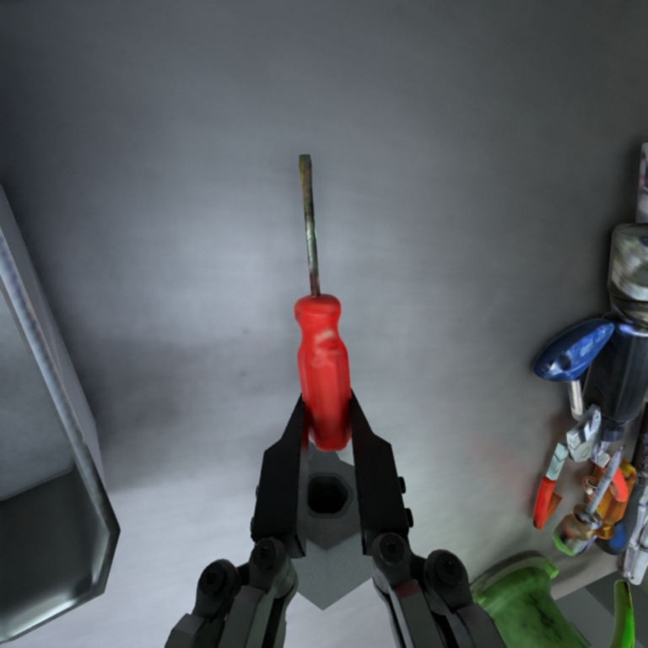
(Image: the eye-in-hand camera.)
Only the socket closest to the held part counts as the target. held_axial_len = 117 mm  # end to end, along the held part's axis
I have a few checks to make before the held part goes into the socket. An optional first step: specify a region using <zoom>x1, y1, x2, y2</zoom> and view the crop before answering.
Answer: <zoom>180, 300, 440, 560</zoom>
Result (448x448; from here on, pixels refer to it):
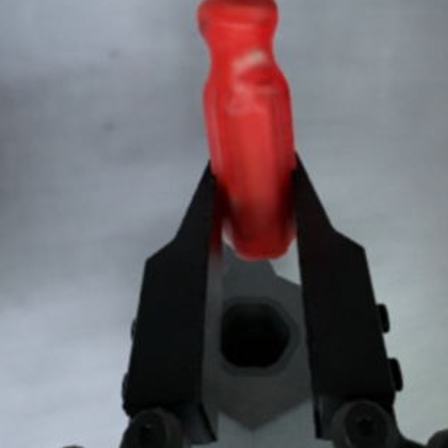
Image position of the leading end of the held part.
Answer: x=262, y=243
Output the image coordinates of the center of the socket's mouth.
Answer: x=251, y=332
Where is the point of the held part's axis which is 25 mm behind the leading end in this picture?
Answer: x=253, y=161
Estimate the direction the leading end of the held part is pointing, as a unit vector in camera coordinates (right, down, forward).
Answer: [0.10, 0.94, 0.32]
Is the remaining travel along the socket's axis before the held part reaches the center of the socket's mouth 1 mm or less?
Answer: no
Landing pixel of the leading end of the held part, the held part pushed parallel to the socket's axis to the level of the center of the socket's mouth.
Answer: x=257, y=331
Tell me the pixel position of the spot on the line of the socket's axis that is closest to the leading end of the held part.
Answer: x=256, y=244
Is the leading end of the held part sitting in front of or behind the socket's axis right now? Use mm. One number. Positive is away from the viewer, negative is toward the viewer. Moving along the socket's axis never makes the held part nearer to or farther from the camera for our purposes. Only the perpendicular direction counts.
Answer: +1
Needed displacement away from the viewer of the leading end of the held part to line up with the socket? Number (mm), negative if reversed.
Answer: -1
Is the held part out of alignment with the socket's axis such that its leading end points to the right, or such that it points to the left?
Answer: right
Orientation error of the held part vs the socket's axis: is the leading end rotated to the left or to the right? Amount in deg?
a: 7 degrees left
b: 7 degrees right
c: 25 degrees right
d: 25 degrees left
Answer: b
